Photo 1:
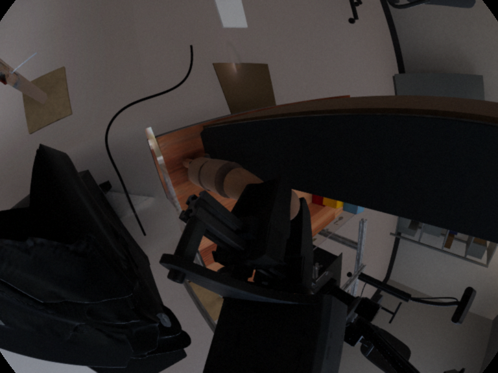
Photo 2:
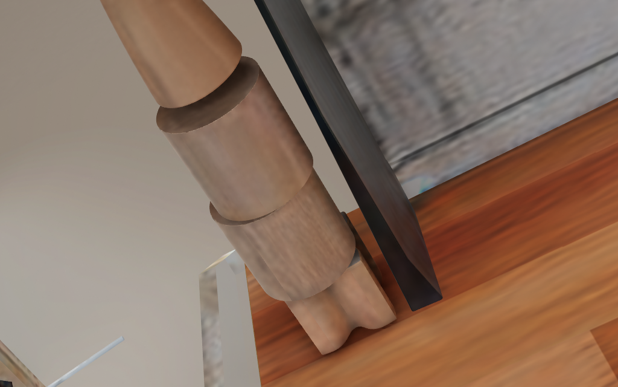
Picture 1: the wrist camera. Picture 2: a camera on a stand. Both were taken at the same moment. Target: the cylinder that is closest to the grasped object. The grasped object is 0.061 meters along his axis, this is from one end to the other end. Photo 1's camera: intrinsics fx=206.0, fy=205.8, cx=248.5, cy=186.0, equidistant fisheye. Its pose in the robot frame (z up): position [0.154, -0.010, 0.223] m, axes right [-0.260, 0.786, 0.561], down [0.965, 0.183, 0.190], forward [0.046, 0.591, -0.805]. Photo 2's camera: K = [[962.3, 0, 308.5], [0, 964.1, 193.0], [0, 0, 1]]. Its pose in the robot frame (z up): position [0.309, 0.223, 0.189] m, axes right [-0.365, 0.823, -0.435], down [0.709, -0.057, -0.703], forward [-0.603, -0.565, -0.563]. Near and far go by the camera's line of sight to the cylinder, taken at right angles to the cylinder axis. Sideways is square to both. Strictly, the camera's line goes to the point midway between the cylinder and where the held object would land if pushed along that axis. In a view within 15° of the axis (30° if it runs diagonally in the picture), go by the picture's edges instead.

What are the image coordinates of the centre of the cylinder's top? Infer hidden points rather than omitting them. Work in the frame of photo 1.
x=230, y=180
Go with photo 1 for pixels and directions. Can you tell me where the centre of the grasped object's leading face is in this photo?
x=237, y=183
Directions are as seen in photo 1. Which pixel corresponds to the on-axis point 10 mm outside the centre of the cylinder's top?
x=237, y=182
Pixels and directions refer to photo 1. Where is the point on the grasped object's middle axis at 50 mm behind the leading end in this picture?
x=281, y=204
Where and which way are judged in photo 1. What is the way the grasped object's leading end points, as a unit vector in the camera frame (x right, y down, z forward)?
[-0.53, -0.25, 0.81]
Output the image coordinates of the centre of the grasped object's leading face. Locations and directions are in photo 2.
x=198, y=72
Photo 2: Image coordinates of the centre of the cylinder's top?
x=206, y=93
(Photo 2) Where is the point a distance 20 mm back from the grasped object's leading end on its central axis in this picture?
x=150, y=7
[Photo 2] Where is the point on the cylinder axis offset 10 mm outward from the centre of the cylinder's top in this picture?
x=185, y=61
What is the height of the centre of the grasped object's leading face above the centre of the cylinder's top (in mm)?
7 mm
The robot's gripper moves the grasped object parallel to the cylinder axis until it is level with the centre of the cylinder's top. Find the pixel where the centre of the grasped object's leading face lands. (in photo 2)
x=212, y=94
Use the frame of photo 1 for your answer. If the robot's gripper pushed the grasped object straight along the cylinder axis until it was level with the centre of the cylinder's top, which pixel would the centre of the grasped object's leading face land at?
x=233, y=181
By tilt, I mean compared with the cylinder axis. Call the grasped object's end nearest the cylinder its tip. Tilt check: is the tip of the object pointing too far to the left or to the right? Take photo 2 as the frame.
right
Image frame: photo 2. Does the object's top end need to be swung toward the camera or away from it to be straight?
The top end needs to be swung away from the camera.
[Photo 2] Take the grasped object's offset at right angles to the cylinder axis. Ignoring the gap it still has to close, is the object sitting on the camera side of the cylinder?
Yes
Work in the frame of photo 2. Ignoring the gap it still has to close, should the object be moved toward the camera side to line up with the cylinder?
No
